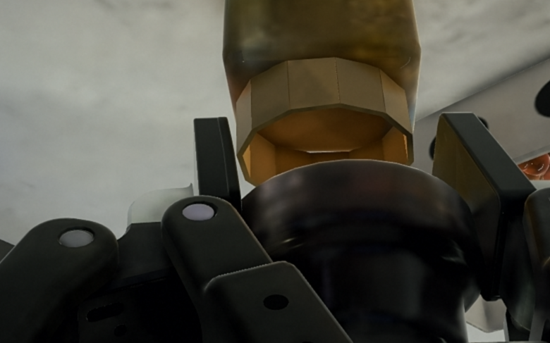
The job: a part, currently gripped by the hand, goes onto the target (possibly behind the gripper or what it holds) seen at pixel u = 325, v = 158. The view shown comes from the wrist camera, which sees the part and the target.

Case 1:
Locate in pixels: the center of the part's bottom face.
(345, 227)

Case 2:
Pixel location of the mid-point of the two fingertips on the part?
(326, 153)

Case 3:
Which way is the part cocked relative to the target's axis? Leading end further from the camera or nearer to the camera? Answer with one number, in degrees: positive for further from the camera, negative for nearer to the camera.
7.0

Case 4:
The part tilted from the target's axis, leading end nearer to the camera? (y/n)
no

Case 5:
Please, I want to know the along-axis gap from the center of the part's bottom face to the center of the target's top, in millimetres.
24 mm

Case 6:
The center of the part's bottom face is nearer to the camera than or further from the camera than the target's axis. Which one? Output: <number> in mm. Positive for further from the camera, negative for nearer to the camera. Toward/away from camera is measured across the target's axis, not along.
-11

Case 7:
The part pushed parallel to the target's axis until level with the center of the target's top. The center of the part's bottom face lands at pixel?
(335, 127)

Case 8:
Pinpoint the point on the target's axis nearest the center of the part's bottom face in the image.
(334, 256)

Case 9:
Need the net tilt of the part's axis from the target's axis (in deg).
7.0°
